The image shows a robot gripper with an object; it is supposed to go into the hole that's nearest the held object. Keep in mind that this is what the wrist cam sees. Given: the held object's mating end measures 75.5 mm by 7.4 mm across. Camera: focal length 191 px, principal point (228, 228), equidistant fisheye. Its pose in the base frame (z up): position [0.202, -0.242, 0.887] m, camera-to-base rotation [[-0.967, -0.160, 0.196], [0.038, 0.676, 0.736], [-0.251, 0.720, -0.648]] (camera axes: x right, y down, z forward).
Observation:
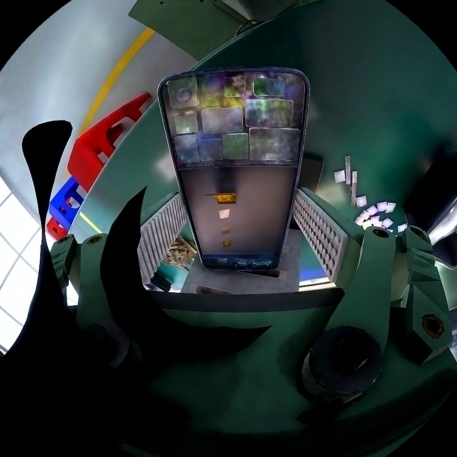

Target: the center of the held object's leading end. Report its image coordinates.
(240, 268)
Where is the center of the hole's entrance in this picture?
(242, 268)
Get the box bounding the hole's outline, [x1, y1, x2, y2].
[205, 258, 280, 278]
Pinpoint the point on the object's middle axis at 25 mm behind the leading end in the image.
(240, 254)
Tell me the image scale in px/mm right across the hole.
1.0
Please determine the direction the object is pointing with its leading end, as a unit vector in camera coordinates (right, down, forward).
[0.07, 0.68, 0.73]
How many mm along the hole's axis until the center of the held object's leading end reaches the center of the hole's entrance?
1.7 mm
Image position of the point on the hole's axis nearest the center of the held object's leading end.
(242, 267)
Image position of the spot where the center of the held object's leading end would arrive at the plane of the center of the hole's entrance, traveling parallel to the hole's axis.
(240, 269)
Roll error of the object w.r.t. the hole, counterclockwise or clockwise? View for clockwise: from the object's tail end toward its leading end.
counterclockwise
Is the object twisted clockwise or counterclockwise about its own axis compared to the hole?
counterclockwise
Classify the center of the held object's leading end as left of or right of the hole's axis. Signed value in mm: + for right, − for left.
-1.7
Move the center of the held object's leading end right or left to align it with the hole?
right
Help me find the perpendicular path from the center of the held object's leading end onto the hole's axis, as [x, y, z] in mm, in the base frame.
[-1.3, 0.0, -1.9]
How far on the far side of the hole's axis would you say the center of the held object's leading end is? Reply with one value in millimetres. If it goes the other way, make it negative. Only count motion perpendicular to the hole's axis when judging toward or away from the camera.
-1.5
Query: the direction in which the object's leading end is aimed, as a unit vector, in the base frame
[-0.03, 1.00, 0.00]
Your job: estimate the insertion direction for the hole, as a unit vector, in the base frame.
[-0.03, 1.00, 0.00]
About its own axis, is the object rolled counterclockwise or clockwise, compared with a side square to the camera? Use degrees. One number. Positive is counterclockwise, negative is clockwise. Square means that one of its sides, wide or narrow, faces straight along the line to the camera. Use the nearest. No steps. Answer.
-2
